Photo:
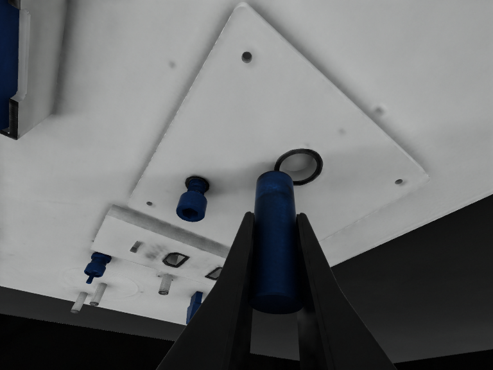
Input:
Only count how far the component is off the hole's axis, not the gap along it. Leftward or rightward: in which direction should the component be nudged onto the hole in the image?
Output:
Rightward
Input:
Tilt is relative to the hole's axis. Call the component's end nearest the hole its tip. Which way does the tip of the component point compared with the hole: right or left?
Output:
Right
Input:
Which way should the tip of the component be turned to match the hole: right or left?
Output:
Left
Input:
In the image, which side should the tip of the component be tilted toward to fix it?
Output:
Left
